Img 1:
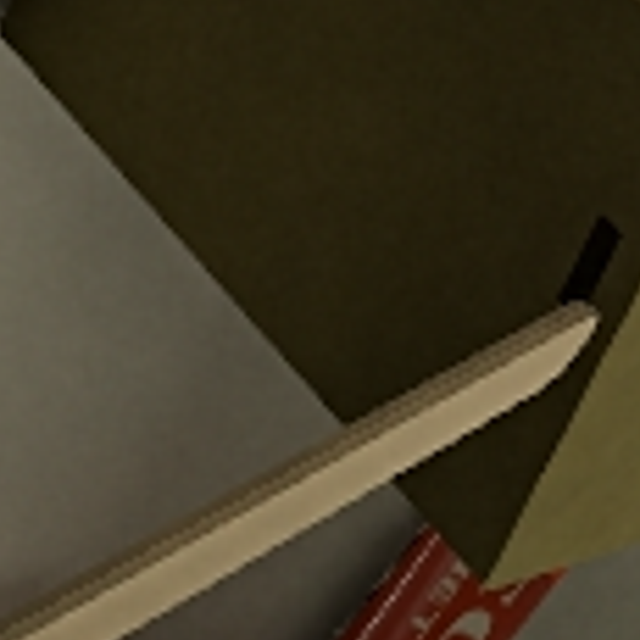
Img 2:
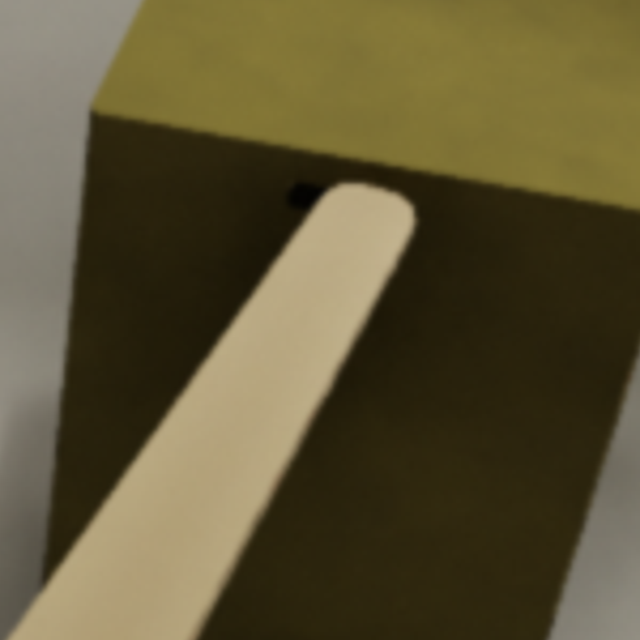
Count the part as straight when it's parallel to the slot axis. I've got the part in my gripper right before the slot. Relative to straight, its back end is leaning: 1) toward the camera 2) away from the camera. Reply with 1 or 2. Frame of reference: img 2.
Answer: 1
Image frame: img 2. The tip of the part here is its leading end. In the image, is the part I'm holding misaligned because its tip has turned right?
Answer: Yes
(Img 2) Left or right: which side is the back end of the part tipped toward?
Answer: Left
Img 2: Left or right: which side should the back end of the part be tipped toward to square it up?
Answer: Right
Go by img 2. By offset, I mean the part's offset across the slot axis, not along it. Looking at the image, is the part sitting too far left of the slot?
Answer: No
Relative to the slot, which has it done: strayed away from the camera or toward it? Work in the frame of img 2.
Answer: toward
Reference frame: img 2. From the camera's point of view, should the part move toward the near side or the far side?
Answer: Toward the far side.
